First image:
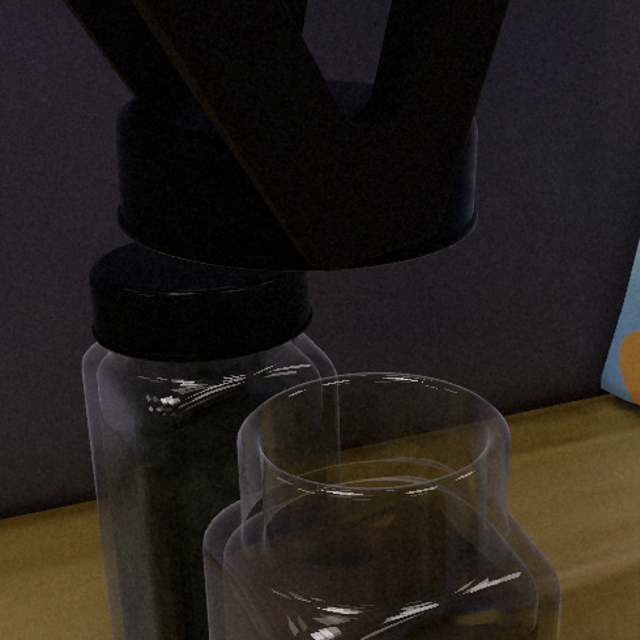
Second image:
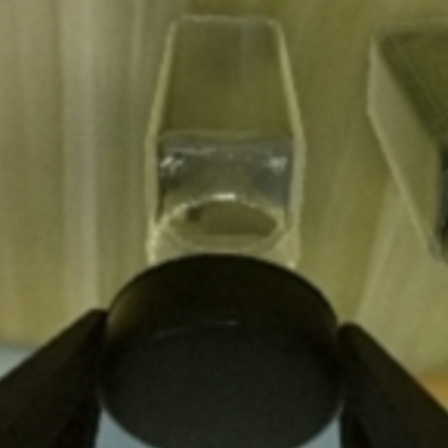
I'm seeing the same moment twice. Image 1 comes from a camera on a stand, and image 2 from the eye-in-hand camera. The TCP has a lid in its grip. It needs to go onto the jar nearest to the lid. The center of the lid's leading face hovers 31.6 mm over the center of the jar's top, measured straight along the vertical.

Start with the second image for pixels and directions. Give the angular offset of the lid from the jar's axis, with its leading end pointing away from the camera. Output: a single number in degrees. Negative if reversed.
-1
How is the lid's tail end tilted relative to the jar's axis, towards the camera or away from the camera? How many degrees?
1° away
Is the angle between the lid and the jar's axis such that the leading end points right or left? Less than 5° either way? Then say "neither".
neither
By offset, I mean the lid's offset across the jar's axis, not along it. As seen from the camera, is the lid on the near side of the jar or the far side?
near
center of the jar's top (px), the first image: (374, 425)
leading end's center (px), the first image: (301, 214)
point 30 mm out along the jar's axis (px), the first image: (372, 216)
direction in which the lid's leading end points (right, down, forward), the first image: [-0.04, 0.94, 0.34]
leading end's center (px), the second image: (221, 335)
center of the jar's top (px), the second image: (223, 254)
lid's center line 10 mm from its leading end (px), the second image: (219, 383)
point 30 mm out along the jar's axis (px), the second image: (222, 361)
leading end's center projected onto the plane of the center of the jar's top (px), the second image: (222, 223)
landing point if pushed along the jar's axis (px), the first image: (309, 442)
